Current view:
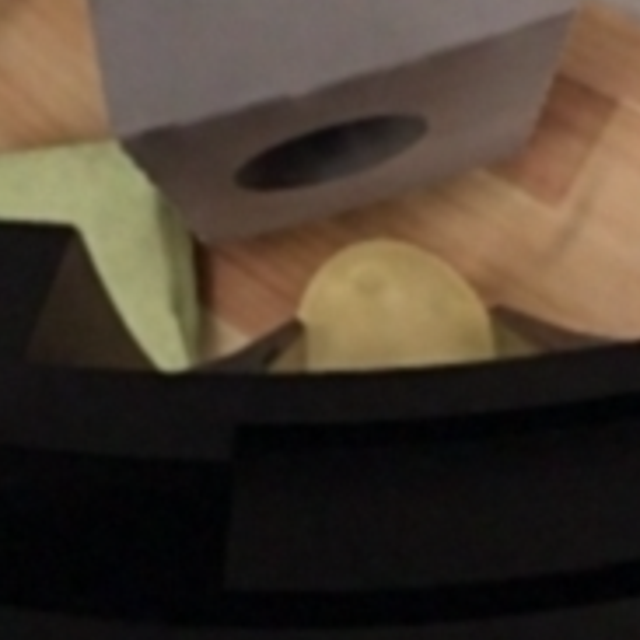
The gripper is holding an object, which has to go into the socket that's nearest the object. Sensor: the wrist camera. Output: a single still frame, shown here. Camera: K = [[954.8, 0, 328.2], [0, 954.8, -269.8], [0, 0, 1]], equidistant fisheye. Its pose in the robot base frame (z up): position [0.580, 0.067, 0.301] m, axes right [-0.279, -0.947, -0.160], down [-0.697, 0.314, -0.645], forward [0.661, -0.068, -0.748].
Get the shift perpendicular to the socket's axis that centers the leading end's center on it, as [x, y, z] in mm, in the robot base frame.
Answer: [0.0, -0.1, -2.9]
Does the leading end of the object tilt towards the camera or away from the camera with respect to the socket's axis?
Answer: Towards
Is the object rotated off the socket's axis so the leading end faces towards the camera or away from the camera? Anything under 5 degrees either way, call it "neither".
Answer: Towards
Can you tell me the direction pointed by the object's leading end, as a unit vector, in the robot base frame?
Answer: [0.99, -0.01, 0.11]
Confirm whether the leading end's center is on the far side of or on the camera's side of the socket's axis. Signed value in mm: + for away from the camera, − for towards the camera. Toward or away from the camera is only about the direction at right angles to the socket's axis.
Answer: -2.9
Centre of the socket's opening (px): x=332, y=155
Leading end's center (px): x=358, y=243
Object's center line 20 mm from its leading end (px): x=395, y=352
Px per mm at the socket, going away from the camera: 1.6
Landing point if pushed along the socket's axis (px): x=329, y=151
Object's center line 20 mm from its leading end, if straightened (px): x=394, y=352
